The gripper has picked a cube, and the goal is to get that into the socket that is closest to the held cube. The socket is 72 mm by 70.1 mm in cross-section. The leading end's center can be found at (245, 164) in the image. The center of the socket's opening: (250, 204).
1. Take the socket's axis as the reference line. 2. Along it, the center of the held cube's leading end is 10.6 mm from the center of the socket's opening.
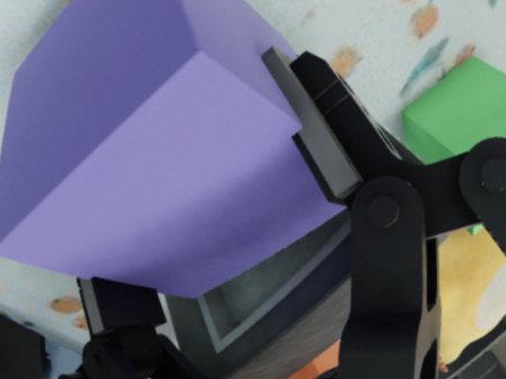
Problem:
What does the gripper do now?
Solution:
Tilt the cube's back end 9.2° away from the viewer, pivoting on its leading end. Roll it 12.2° anticlockwise, as seen from its back end. Move the cube 12.3 mm toward the bottom of the picture and 1.5 mm away from the viewer. Then push it straight in.

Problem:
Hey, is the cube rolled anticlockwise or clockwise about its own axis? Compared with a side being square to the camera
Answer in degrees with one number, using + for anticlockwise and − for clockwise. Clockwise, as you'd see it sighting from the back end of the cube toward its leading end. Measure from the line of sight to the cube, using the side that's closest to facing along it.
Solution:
-32.6
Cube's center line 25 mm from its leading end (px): (195, 138)
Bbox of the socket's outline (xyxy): [173, 83, 373, 341]
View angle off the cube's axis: 42.8°
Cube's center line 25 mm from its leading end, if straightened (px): (187, 137)
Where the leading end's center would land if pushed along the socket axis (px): (266, 174)
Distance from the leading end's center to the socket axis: 12.3 mm
